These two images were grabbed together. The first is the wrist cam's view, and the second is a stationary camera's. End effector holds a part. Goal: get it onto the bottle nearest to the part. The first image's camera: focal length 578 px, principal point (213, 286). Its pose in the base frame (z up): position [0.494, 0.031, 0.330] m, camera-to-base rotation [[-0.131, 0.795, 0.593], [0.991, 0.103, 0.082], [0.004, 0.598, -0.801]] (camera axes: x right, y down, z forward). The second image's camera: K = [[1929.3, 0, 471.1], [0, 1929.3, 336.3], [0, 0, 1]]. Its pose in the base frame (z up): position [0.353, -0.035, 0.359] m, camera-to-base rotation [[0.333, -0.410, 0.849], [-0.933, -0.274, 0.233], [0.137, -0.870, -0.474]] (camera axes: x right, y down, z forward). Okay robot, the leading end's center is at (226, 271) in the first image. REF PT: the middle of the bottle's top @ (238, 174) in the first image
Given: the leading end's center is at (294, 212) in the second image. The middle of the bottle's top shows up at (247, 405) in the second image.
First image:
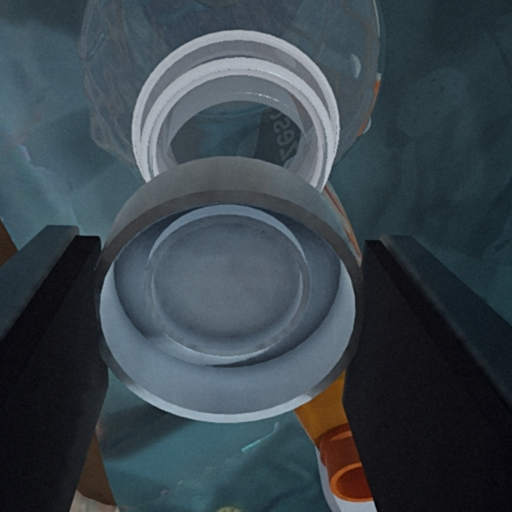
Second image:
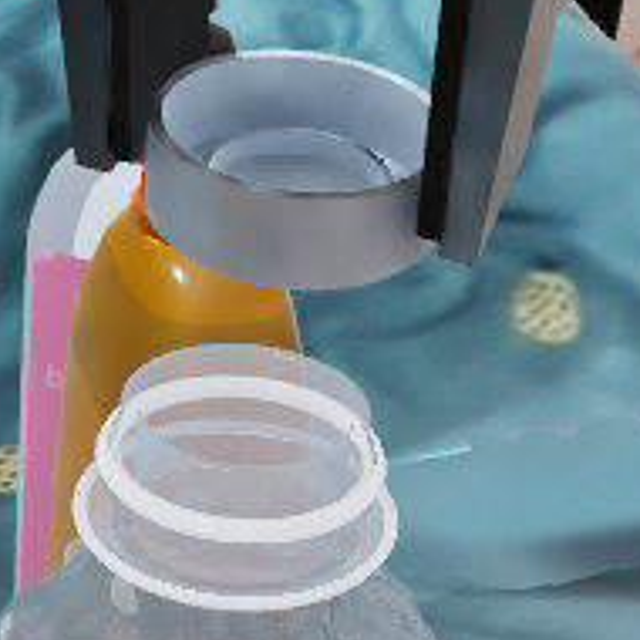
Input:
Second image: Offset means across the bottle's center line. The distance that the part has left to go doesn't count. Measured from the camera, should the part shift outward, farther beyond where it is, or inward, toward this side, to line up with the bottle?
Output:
Inward
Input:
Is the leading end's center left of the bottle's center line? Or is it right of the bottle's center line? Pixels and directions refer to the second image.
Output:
right
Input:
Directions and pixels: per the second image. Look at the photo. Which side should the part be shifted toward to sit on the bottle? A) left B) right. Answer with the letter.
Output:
A
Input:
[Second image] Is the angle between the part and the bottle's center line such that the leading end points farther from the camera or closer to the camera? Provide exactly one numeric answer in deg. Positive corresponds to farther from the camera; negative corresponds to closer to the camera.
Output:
6
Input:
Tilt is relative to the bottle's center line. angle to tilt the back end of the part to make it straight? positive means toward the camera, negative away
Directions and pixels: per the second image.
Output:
-6°
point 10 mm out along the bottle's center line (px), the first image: (240, 202)
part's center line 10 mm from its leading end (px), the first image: (226, 311)
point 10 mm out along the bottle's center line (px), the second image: (254, 333)
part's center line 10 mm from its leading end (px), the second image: (301, 136)
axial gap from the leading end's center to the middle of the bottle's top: 25.2 mm
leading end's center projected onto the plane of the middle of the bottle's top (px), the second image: (274, 399)
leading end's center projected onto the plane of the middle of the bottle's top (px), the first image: (223, 188)
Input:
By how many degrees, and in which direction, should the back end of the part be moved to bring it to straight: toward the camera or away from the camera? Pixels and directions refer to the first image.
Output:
6°, away from the camera
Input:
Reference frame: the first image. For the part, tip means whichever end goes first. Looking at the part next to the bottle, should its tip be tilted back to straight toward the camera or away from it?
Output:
Its tip should be tilted back toward the camera.
